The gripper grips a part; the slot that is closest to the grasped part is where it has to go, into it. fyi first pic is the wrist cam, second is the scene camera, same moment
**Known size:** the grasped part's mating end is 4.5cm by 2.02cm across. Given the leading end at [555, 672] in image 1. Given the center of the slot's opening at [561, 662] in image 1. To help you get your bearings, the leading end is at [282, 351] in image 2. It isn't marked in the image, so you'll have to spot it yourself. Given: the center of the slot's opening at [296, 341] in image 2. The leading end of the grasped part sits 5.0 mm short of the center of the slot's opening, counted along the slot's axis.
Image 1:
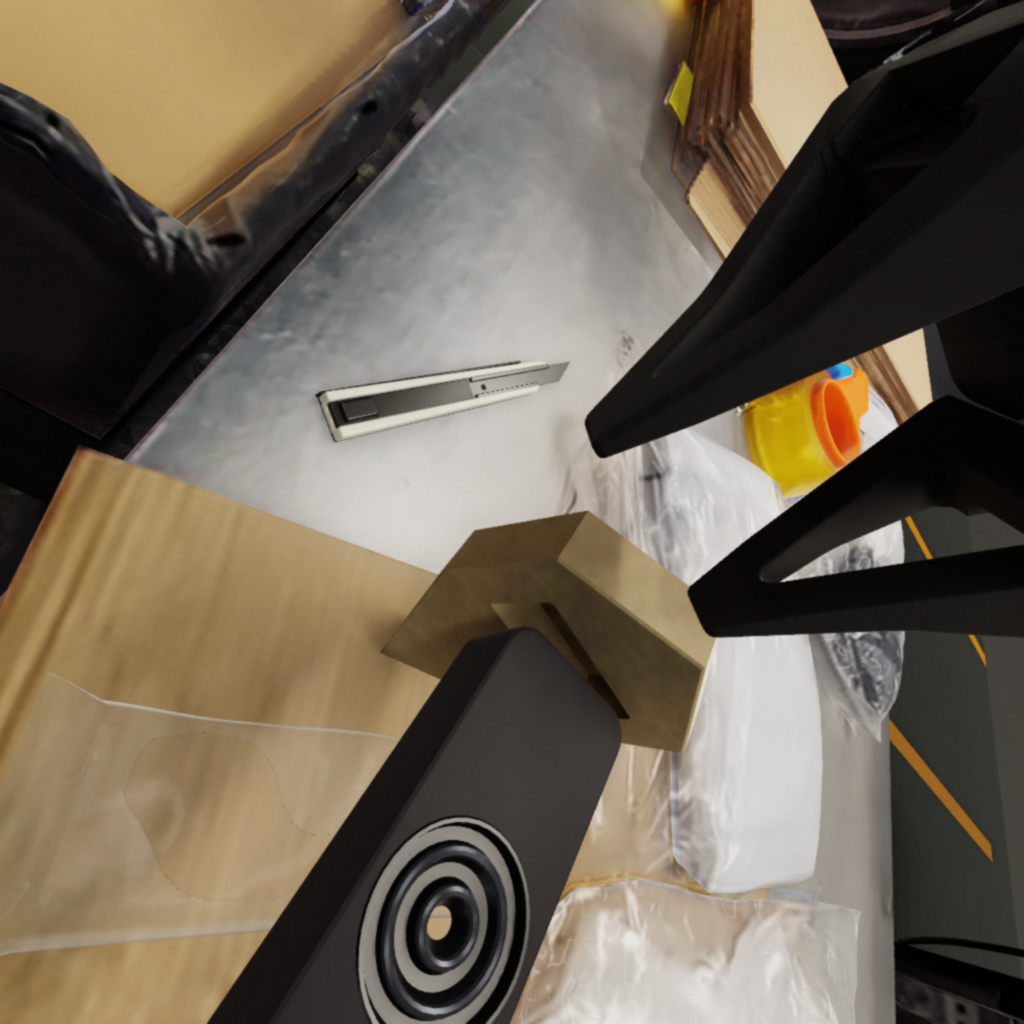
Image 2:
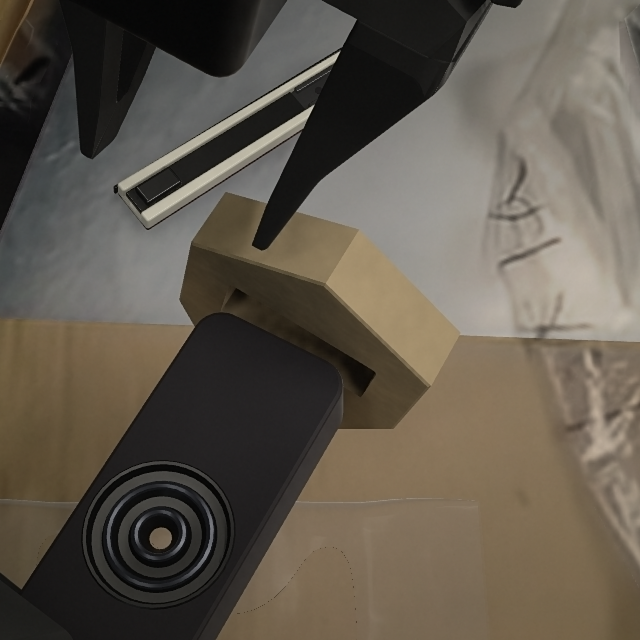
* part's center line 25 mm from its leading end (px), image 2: [236, 424]
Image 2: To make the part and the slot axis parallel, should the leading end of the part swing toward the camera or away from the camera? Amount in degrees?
1° toward
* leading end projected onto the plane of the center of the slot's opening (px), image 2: [291, 336]
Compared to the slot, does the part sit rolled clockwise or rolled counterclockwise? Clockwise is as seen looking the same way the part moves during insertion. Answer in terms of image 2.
counterclockwise
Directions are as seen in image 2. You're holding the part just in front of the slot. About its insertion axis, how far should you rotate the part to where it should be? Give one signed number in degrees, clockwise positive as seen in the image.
+12°
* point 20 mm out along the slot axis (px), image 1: [529, 723]
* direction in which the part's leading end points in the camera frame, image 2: [0.48, -0.78, 0.41]
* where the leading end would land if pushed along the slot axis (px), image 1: [562, 658]
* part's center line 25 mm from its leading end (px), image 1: [512, 754]
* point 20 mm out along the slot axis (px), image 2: [260, 400]
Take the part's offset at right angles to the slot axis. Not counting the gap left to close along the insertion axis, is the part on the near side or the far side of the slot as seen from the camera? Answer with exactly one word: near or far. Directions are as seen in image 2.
near
